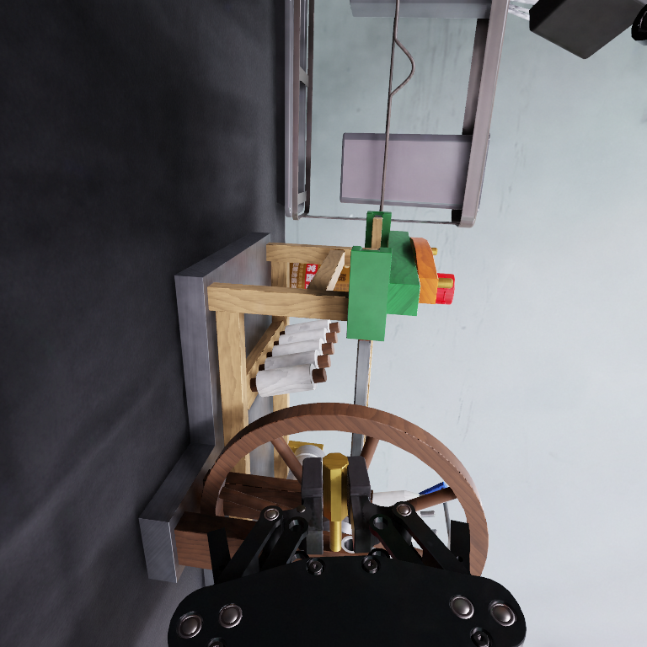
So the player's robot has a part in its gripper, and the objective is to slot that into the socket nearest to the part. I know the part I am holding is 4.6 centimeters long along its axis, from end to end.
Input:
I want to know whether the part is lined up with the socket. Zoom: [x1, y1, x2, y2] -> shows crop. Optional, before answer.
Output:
[280, 490, 380, 590]
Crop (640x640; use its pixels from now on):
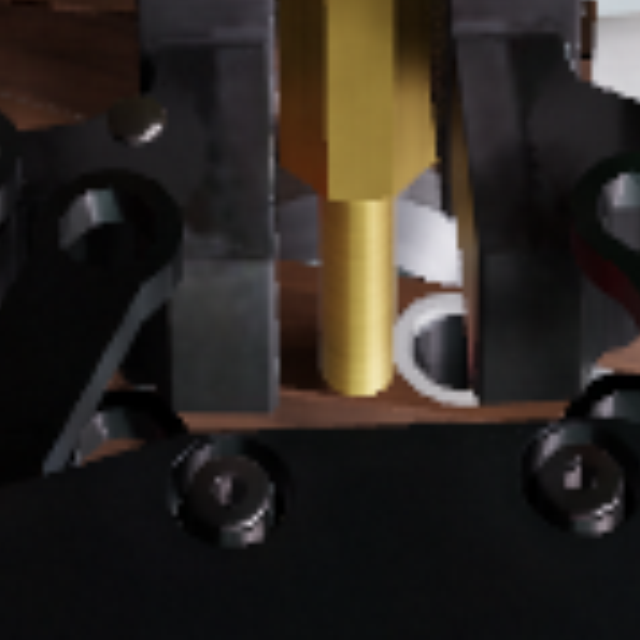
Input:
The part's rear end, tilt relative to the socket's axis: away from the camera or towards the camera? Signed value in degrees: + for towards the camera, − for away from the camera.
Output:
0
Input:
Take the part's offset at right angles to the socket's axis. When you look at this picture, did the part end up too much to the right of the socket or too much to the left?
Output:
left
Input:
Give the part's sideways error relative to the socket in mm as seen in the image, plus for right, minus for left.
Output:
-7 mm
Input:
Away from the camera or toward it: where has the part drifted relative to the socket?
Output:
Toward it
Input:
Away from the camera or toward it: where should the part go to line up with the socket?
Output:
Away from it
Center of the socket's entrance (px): (457, 349)
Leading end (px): (357, 374)
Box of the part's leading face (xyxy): [320, 343, 394, 406]
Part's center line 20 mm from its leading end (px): (356, 140)
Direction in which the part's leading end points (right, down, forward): [0.01, 0.93, 0.36]
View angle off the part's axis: 41°
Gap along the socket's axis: 2 mm
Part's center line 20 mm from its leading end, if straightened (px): (361, 140)
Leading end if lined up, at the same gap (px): (458, 331)
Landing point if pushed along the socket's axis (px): (357, 391)
